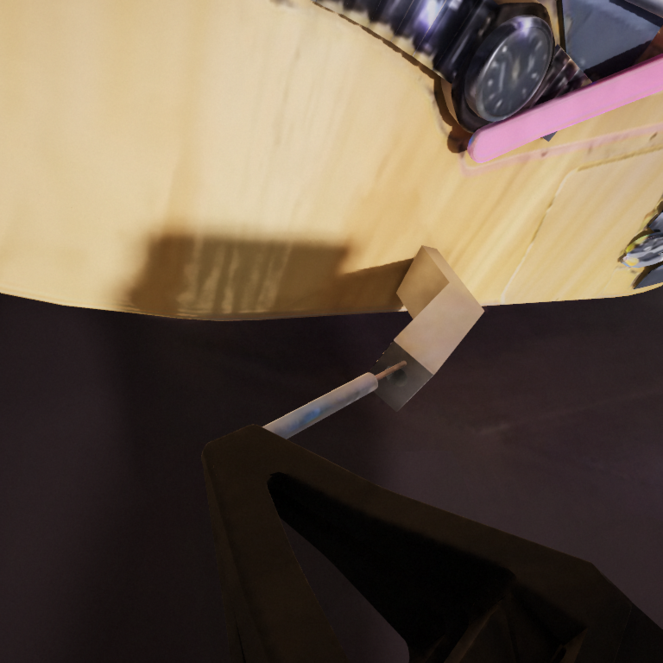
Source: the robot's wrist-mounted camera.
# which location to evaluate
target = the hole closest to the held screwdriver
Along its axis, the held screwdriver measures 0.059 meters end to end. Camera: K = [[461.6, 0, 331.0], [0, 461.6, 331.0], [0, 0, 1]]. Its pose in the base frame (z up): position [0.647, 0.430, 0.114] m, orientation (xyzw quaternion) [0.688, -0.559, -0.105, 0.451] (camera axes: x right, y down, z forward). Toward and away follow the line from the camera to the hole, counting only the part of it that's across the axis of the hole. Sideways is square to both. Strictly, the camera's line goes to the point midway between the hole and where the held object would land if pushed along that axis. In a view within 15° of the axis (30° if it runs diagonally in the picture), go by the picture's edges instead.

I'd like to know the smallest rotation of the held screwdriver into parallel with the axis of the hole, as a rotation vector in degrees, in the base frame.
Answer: [15, 1, 2]
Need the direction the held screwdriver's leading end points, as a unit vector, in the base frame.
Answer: [0.11, -0.95, -0.29]
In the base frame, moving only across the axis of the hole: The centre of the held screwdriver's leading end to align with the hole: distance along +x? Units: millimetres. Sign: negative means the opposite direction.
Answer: -8.7
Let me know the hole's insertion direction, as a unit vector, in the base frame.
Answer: [0.12, -0.84, -0.52]
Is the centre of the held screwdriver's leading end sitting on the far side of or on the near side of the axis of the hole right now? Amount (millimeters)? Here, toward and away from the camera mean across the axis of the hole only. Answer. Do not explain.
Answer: Near side, 8.7 mm
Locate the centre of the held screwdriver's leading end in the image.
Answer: (404, 362)
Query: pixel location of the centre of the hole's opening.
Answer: (396, 376)
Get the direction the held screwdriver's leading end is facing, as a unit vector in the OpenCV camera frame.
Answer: [0.75, -0.32, 0.58]
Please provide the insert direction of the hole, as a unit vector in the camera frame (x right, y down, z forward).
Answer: [0.58, -0.50, 0.64]
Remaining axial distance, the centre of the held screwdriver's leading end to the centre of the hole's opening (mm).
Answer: 1.4 mm
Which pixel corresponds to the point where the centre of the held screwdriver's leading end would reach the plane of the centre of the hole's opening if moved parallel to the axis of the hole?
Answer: (406, 360)
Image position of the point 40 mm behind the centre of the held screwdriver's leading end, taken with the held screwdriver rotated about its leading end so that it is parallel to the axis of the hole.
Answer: (327, 450)
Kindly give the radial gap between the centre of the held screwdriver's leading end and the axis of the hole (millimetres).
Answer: 8.7 mm
